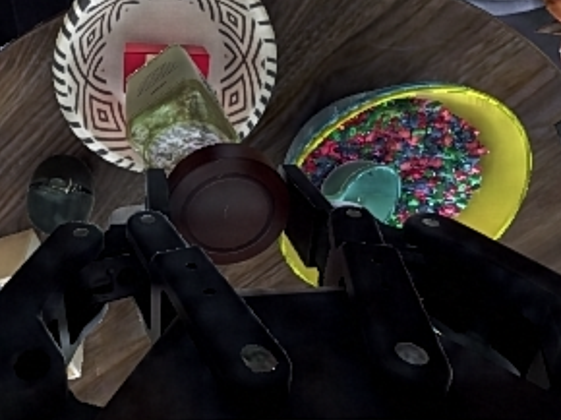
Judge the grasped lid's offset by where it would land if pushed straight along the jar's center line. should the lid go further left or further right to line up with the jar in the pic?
further left
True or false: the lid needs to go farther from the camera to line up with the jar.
False
